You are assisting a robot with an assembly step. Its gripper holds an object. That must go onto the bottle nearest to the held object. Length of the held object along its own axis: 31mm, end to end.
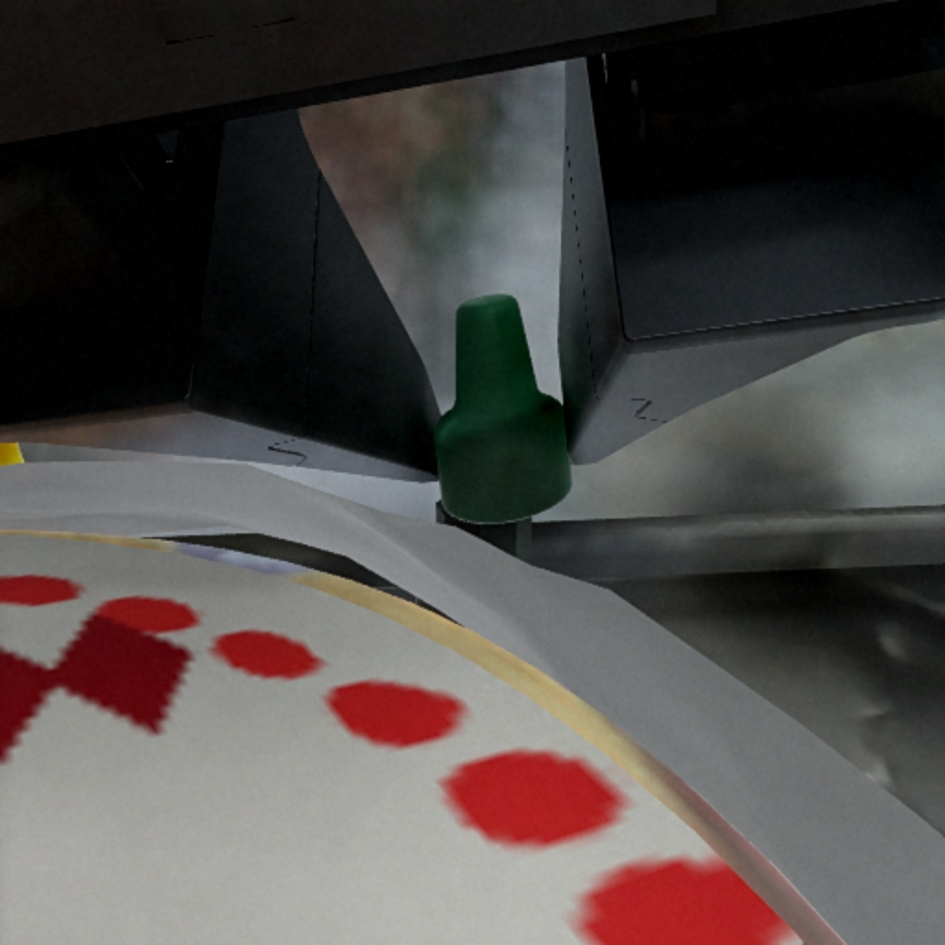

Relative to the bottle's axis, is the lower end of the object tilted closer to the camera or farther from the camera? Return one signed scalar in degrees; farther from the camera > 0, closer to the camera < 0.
1.8
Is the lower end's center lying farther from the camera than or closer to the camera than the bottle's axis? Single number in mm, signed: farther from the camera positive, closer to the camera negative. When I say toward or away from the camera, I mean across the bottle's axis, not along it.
-9.3
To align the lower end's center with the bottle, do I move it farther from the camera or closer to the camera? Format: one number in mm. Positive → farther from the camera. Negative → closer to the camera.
9.3
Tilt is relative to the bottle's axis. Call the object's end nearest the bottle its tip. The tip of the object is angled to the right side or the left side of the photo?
It is angled to the right side.
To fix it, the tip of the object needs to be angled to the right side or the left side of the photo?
It needs to be angled to the left side.
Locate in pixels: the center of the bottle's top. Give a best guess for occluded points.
[483, 504]
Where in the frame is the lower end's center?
[508, 497]
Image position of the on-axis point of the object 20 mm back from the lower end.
[487, 372]
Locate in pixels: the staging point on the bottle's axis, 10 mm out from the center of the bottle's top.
[483, 447]
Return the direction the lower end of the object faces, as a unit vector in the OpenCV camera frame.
[0.16, 0.91, 0.37]
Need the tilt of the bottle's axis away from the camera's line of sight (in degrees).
67.4
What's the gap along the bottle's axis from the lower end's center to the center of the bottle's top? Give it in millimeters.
5.1 mm
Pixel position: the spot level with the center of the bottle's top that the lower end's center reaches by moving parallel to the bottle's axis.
[507, 527]
